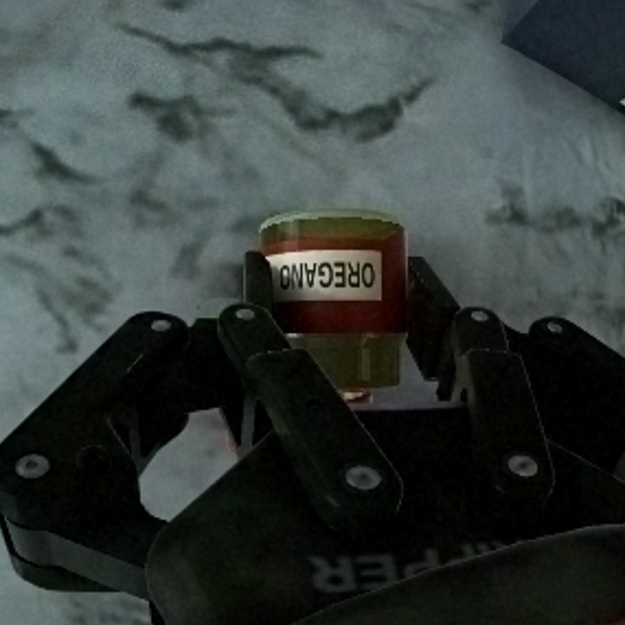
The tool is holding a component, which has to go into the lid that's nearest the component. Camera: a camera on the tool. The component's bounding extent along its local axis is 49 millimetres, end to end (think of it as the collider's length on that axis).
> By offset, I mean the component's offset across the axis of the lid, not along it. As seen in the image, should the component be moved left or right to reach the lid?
Left

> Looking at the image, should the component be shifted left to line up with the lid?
Yes

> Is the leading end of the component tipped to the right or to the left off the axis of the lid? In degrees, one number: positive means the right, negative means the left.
-6.5

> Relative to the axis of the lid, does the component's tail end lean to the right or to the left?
Right

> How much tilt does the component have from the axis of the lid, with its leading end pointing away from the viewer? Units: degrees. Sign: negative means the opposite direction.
-1.2

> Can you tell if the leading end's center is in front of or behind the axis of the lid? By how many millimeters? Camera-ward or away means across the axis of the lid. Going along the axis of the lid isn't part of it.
Hard to tell from this view: somewhere between 3 mm in front and 19 mm behind. A closer look or another angle would help.
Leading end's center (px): [332, 384]
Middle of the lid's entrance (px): [297, 399]
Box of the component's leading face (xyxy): [264, 380, 400, 390]
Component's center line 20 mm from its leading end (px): [332, 317]
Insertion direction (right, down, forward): [0.10, 0.98, -0.17]
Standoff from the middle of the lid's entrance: 3 mm
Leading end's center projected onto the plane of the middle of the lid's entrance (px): [333, 395]
